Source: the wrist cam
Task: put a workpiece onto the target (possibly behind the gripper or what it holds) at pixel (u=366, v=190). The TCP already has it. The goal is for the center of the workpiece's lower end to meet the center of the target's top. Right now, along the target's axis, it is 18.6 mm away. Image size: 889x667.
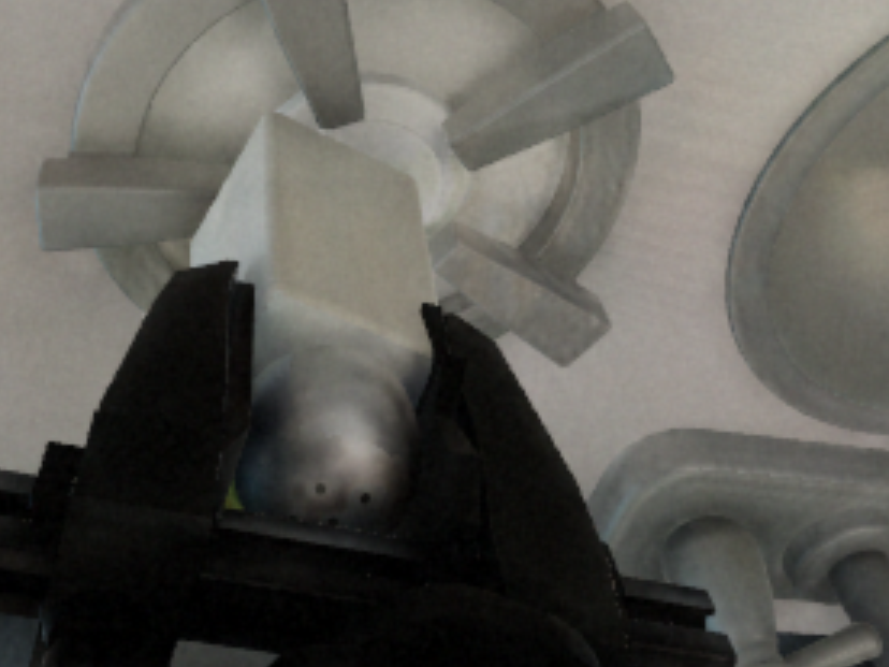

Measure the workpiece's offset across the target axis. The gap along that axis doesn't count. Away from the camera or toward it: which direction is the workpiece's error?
Toward the camera.
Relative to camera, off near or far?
Near
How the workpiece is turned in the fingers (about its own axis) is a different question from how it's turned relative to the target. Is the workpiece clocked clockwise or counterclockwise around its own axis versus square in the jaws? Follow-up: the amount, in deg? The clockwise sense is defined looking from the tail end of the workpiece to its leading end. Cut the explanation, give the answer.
12.8 deg clockwise
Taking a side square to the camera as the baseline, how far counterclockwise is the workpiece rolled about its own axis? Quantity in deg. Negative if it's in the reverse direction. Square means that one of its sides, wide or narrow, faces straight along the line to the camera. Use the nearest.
-31.7
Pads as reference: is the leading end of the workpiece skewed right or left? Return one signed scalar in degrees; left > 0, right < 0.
0.2
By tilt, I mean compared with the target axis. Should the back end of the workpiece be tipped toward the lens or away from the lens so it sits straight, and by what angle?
Away from the lens, 9.2°
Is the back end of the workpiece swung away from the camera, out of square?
No
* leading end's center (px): (304, 213)
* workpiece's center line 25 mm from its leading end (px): (308, 282)
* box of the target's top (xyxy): [285, 123, 445, 252]
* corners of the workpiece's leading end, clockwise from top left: (267, 105), (421, 179), (337, 312), (187, 247)
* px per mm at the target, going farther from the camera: 3.6
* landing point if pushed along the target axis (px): (299, 161)
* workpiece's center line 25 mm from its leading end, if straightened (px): (312, 300)
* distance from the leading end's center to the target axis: 17.3 mm
